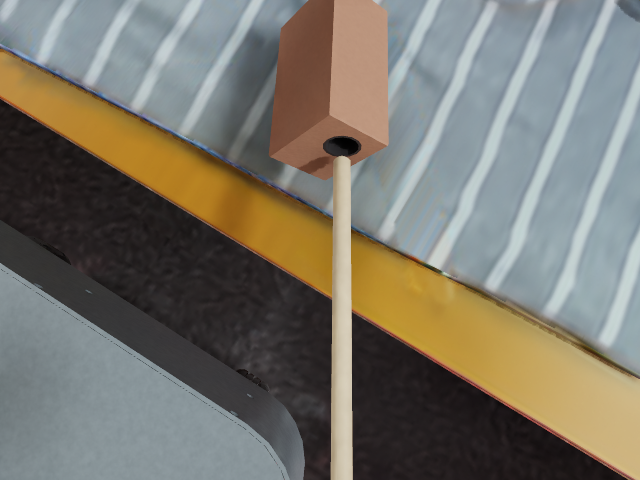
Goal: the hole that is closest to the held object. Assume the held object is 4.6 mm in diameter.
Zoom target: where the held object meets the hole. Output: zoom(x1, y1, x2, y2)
zoom(280, 100, 420, 240)
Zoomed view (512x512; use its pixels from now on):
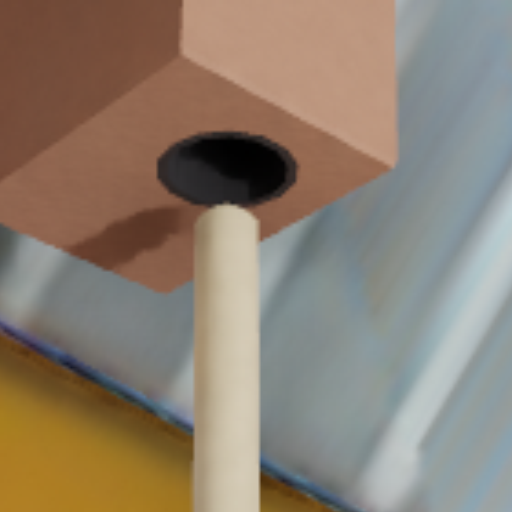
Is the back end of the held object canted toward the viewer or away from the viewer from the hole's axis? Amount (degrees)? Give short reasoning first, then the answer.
Leading end at (226, 213)
20 mm back along its center line: (226, 463)
If it were straight, that would be at (218, 464)
The difference has a component of 1.1 px toward the viewer
At about 5.74 px/mm, that's 1.1 / 5.74 = 0.2 mm
Its back end leans asin(0.2 / 20) = 1° that way, so its leading end points away from the viewer
So: toward, 1°
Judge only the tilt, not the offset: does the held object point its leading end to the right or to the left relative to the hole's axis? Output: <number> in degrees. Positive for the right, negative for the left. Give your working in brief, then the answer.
Leading end at (226, 213)
20 mm back along its center line: (226, 463)
If it were straight, that would be at (218, 464)
The difference has a component of 7.7 px to the right
At about 14.53 px/mm, that's 7.7 / 14.53 = 0.5 mm
Its back end leans asin(0.5 / 20) = 1° that way, so its leading end points to the left
So: -1
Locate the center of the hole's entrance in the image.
(227, 171)
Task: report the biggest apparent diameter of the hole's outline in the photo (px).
120 px
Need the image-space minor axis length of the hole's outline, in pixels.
66 px
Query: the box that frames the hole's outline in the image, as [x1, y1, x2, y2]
[167, 137, 287, 203]
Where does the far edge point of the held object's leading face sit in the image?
(225, 229)
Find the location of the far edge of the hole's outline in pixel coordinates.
(226, 204)
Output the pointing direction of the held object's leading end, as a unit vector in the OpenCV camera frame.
[0.02, -0.93, 0.38]
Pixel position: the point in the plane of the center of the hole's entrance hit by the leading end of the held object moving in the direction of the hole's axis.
(227, 183)
